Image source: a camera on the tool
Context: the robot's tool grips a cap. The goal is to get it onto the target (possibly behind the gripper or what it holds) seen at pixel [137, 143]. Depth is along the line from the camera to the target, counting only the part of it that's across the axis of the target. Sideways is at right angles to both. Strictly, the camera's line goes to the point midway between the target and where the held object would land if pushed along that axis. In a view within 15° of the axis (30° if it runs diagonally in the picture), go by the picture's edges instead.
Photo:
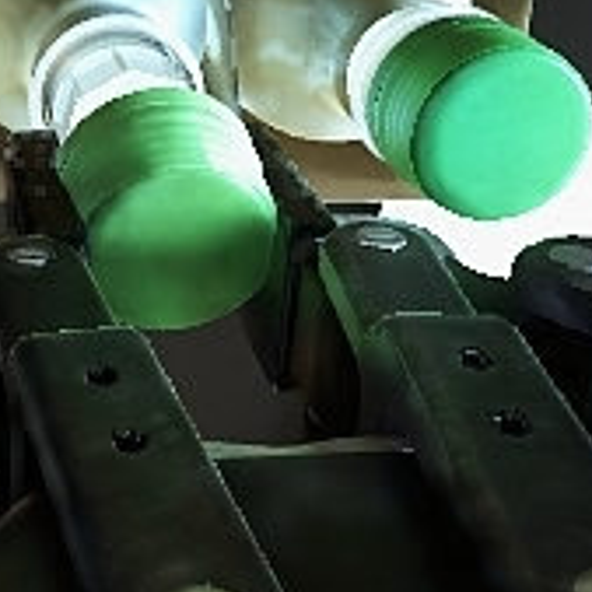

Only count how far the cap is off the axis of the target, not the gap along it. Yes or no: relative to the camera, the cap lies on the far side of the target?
Yes
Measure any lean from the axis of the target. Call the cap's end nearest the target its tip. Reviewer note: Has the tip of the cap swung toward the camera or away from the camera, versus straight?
The tip has swung 14° toward the camera.
